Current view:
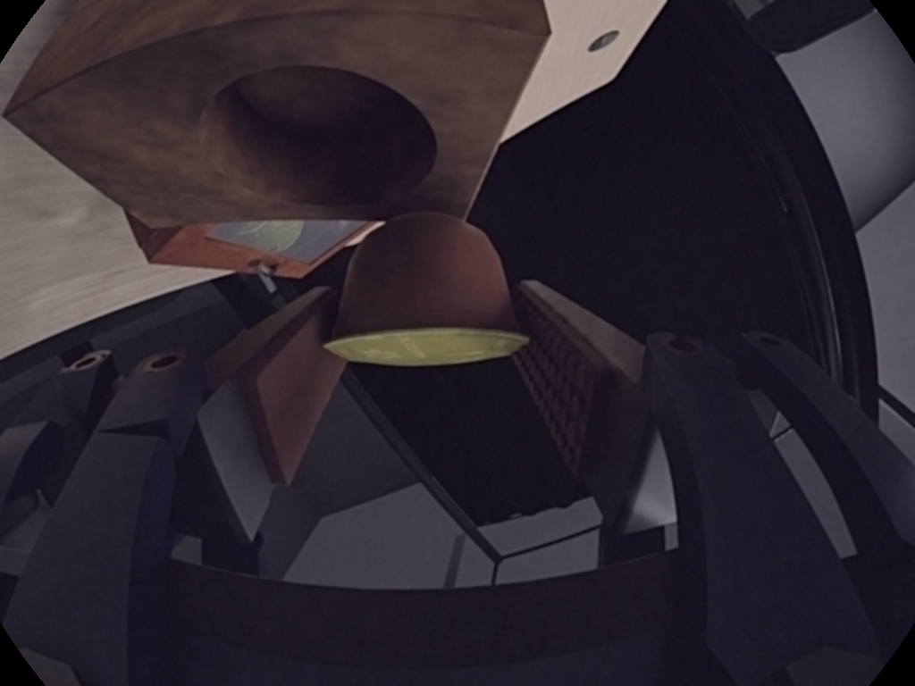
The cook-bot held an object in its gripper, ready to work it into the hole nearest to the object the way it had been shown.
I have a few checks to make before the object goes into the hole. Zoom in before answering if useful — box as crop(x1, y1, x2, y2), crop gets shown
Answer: crop(120, 0, 670, 550)
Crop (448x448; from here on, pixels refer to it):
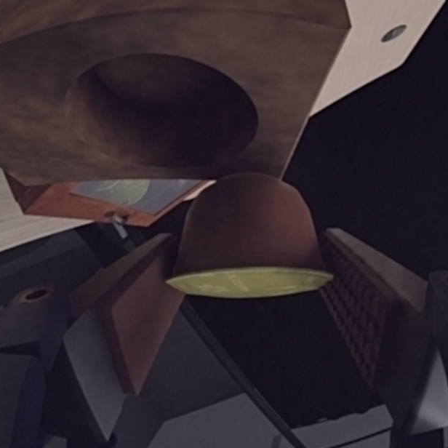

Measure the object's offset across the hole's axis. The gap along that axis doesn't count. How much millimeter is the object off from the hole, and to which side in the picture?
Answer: 27.4 mm to the right

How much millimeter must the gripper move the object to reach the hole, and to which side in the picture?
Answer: 27.4 mm to the left

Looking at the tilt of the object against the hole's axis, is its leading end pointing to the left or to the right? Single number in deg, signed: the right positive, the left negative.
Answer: -3

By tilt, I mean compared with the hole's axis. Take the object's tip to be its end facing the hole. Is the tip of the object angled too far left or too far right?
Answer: Too far left

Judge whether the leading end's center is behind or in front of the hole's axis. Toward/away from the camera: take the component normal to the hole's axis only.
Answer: Behind

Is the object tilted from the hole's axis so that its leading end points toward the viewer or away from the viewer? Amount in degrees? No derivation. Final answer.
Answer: Away, 4 deg

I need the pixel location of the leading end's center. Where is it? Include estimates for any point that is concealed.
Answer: (247, 186)

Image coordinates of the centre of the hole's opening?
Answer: (158, 124)

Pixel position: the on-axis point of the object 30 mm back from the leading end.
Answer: (249, 273)

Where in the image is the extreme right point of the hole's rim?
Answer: (256, 132)

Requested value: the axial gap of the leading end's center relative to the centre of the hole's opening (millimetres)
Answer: 2.0 mm

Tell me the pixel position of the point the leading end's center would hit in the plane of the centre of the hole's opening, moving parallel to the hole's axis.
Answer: (248, 180)
